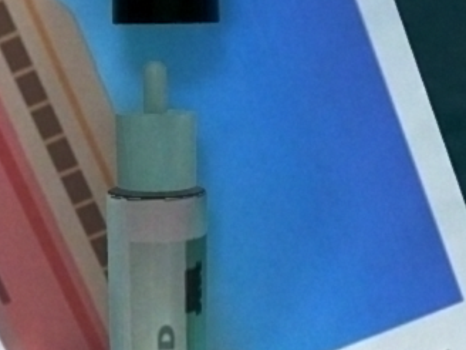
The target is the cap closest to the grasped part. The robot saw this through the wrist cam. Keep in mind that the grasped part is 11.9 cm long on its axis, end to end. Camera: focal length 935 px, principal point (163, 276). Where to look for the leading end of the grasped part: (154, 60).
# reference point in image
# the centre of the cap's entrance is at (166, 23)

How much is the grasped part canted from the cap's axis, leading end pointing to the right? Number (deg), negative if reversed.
0
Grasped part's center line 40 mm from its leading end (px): (158, 312)
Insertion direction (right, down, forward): [-0.02, -0.97, -0.26]
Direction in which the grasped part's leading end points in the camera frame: [-0.01, -0.97, -0.25]
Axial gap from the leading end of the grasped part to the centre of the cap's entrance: 5 mm
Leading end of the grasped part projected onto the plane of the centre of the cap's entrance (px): (154, 24)
